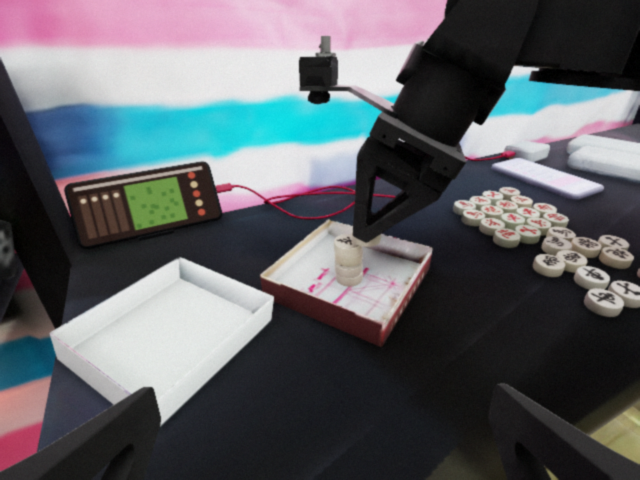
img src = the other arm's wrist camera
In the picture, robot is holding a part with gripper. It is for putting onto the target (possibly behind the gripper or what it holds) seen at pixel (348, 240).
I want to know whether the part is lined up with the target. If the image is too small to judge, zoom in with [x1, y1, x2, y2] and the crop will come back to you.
[320, 190, 420, 290]
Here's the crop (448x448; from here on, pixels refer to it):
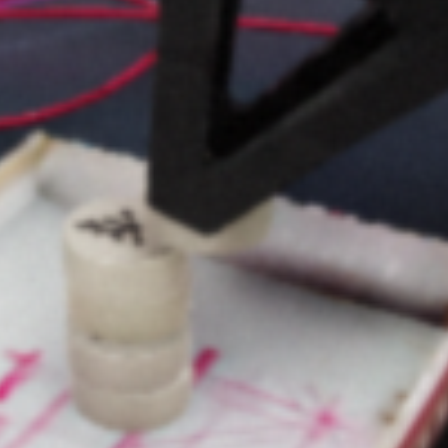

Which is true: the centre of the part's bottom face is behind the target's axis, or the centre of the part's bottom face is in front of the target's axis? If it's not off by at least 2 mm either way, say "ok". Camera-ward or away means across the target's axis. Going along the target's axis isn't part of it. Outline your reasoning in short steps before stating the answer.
Lower end at [205, 226], target at [126, 227]
Gap along the axis ≈ 3.0 mm
Pushed straight on, it lands at [204, 239]
Its miss has a component of 8.6 px toward the viewer
Scale that way ≈ 2.6 px/mm
Offset = 8.6 / 2.6 = 3.3 mm
Final answer: In front

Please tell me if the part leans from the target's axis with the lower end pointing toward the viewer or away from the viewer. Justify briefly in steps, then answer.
Lower end at [205, 226]
10 mm back along its center line: [208, 181]
If it were straight, that would be at [207, 183]
The difference has a component of 2.7 px away from the viewer
At about 2.54 px/mm, that's 2.7 / 2.54 = 1.1 mm
Its rear end leans asin(1.1 / 10) = 6° that way, so its lower end points toward the viewer
Final answer: Toward
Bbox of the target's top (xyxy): [61, 194, 190, 263]
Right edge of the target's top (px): [191, 230]
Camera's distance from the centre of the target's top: 33.8 cm
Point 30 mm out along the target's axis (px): [128, 97]
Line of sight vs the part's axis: 64 degrees
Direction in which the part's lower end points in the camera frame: [-0.01, 0.90, 0.43]
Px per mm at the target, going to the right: 4.9
